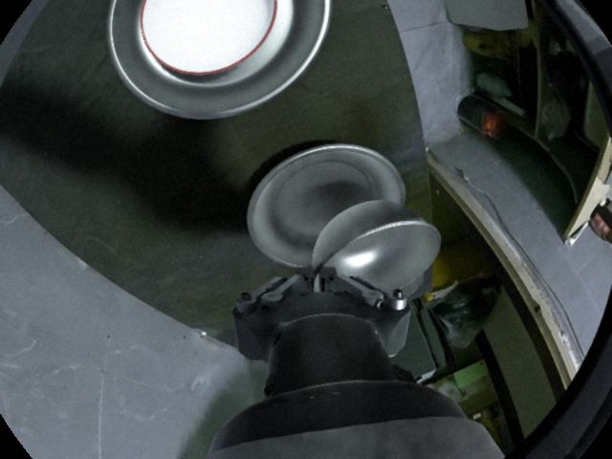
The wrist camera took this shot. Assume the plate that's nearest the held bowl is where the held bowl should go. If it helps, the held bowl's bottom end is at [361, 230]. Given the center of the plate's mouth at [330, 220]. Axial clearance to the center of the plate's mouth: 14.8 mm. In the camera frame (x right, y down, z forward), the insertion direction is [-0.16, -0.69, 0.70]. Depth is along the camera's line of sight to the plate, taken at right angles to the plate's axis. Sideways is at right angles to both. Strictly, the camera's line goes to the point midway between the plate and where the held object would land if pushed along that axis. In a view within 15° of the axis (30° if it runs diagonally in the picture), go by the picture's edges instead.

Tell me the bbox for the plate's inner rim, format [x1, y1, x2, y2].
[252, 151, 401, 267]

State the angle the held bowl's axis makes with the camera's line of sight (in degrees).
53.0 degrees

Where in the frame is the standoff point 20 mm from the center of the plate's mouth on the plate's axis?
[335, 234]

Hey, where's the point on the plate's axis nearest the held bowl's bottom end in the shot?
[334, 230]

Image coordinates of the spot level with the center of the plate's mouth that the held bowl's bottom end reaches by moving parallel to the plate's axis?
[357, 220]

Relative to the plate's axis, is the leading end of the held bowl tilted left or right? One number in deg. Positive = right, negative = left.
-0.9

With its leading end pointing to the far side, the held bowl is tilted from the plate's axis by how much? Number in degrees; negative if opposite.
-3.4

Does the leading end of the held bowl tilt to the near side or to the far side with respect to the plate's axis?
near side

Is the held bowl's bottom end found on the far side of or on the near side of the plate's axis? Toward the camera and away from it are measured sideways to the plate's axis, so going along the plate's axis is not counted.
far side
